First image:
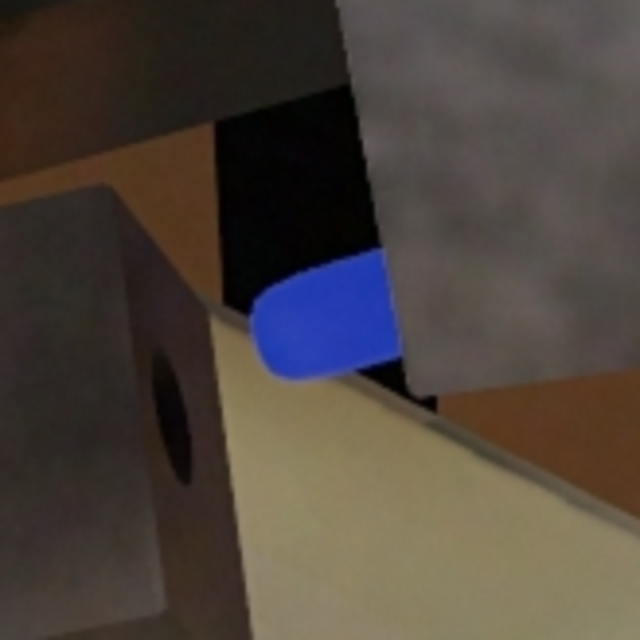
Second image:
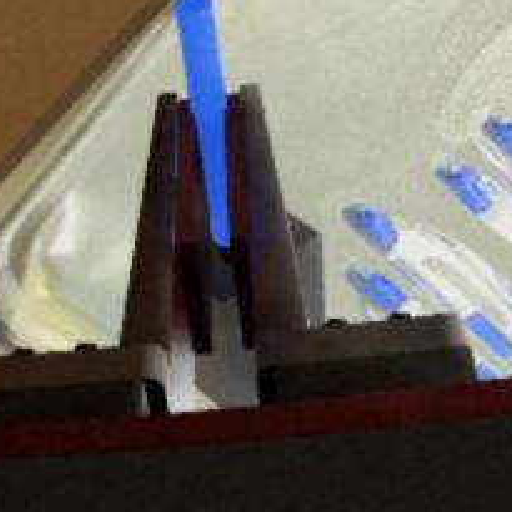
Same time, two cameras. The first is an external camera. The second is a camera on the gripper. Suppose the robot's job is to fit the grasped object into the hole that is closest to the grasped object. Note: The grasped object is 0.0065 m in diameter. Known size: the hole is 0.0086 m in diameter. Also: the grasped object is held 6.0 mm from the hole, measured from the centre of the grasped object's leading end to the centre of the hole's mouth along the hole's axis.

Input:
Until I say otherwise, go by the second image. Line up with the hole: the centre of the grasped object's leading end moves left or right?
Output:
right
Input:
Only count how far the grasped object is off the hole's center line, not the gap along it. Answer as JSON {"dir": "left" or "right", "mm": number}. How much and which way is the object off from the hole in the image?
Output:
{"dir": "left", "mm": 2}
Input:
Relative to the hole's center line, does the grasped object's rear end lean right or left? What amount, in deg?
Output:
1 deg left
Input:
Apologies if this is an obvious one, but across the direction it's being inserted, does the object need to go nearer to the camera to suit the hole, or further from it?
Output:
further
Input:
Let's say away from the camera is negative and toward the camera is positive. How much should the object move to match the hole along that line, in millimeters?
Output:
-3 mm
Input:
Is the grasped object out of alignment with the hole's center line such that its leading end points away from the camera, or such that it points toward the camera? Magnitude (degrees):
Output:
4 deg away
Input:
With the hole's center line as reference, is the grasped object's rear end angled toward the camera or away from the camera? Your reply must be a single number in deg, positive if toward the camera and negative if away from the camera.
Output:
4
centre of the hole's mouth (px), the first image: (172, 417)
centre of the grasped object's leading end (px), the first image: (259, 341)
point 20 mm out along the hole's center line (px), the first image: (499, 346)
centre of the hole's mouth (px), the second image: (240, 250)
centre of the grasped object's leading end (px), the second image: (228, 239)
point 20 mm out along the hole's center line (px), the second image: (232, 174)
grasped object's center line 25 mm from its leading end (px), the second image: (214, 144)
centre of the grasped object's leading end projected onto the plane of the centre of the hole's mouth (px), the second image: (231, 261)
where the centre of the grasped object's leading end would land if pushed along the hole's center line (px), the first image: (162, 362)
